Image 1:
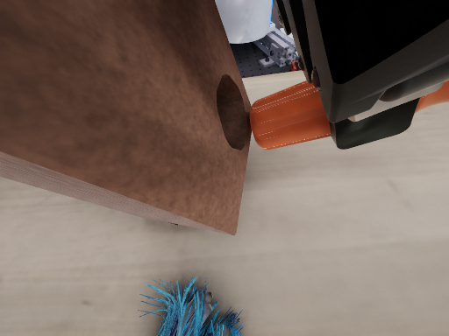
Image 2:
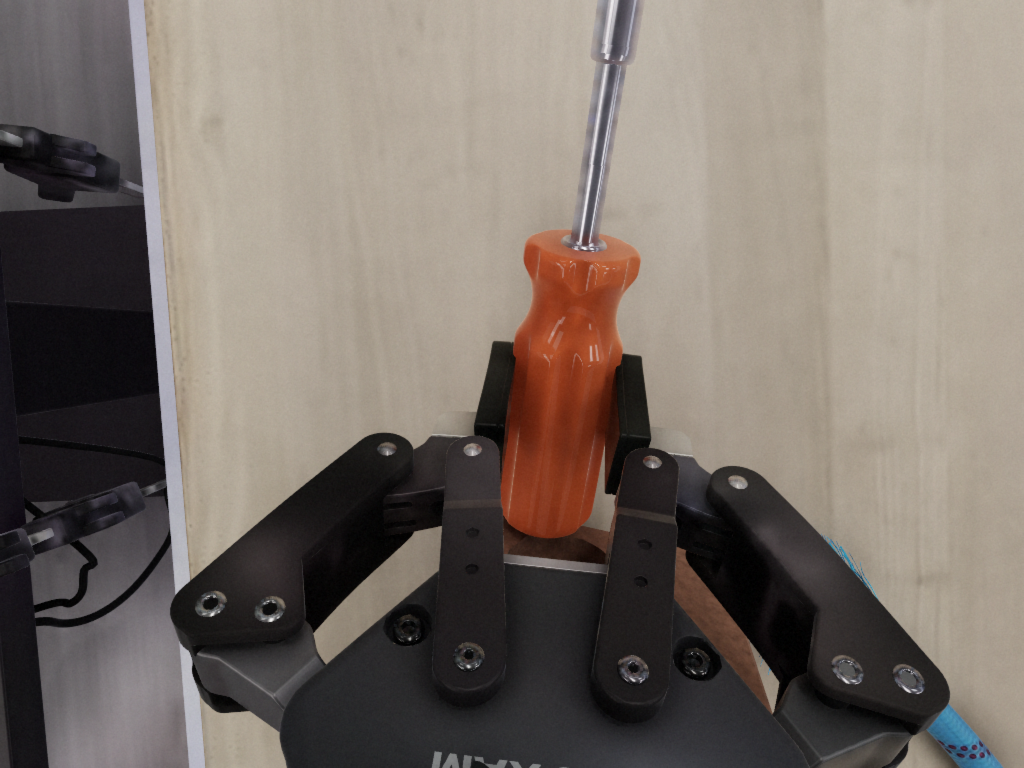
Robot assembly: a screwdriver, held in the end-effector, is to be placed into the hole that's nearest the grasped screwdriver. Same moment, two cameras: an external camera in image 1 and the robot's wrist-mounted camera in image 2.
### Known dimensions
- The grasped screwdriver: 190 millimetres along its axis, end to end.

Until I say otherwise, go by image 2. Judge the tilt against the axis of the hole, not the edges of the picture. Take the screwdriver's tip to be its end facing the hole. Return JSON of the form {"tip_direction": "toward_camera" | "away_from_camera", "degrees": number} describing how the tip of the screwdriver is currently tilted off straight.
{"tip_direction": "away_from_camera", "degrees": 5}
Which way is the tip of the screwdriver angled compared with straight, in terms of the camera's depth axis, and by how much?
Away from the camera, 5°
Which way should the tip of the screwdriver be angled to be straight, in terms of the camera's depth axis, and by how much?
Toward the camera, 5°
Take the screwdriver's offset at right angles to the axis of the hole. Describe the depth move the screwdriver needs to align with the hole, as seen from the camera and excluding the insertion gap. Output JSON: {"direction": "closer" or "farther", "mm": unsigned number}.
{"direction": "closer", "mm": 17.3}
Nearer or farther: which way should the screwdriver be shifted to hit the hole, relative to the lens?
Nearer
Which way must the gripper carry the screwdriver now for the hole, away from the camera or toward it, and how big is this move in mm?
Toward the camera, 17.3 mm.
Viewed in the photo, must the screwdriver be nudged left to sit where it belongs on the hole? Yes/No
No
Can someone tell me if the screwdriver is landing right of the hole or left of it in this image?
It's landing left of it.
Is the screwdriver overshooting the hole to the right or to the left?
left
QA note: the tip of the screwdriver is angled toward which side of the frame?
Right
